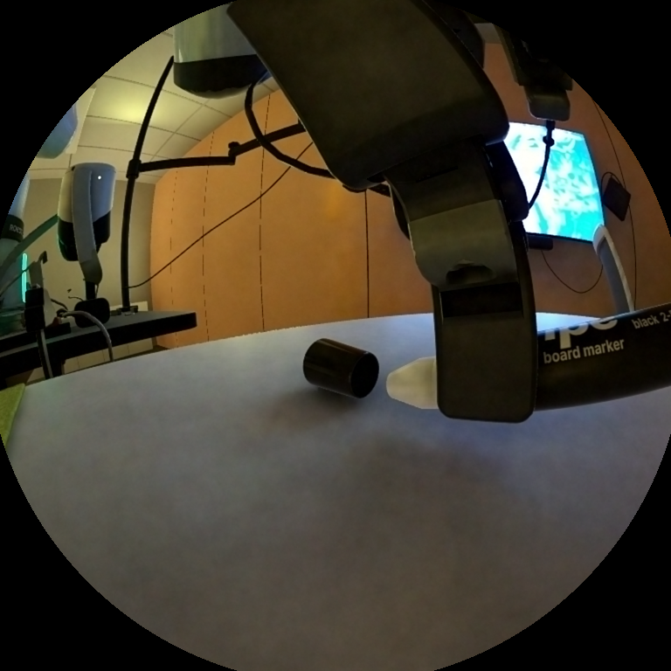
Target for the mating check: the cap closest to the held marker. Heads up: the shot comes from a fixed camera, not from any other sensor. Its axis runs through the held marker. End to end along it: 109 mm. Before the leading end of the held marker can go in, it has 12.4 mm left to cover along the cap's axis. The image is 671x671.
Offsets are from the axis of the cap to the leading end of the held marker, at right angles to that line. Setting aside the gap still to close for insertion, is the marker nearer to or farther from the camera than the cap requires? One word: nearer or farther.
nearer

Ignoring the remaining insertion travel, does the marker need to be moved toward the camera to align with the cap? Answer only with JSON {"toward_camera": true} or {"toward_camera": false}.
{"toward_camera": false}

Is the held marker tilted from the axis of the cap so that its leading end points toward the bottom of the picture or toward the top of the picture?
down

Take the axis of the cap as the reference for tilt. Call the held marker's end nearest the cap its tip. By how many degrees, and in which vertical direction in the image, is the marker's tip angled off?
16° down
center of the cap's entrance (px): (365, 376)
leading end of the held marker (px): (393, 384)
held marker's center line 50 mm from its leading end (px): (567, 366)
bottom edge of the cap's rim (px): (358, 396)
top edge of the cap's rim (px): (371, 355)
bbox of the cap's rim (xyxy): [351, 355, 378, 396]
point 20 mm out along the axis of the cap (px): (417, 391)
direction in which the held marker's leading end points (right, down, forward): [-0.70, 0.16, 0.69]
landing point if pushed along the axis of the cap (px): (362, 375)
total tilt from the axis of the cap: 17°
